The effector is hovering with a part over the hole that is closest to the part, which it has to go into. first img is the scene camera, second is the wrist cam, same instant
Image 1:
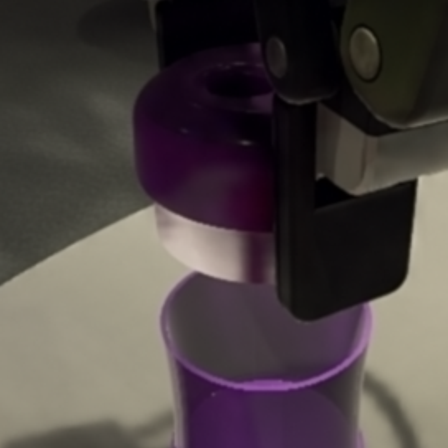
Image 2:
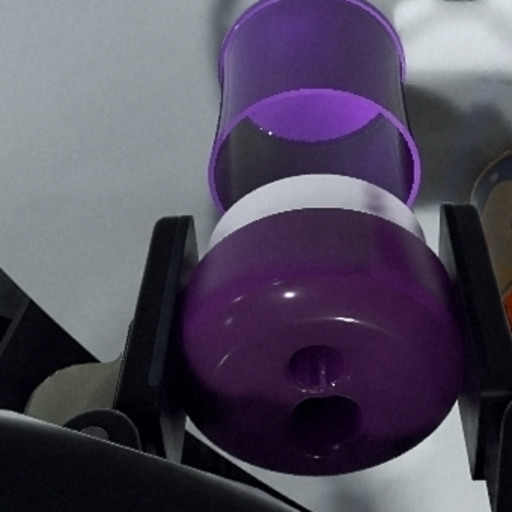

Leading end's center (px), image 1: (264, 219)
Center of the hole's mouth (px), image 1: (266, 314)
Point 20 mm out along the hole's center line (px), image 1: (265, 231)
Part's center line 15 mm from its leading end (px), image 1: (266, 145)
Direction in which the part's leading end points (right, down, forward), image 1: [-0.07, 0.80, 0.59]
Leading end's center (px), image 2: (318, 263)
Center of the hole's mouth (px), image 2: (314, 177)
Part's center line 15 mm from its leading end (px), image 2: (319, 330)
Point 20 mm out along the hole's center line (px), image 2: (316, 248)
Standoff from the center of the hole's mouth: 23.1 mm
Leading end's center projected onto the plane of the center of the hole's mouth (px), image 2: (315, 179)
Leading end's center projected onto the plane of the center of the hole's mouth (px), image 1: (264, 315)
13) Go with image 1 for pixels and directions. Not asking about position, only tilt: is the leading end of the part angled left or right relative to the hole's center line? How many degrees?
1° left
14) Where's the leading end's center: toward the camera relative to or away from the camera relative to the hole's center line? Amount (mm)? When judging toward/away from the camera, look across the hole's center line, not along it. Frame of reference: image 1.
0.4 mm toward
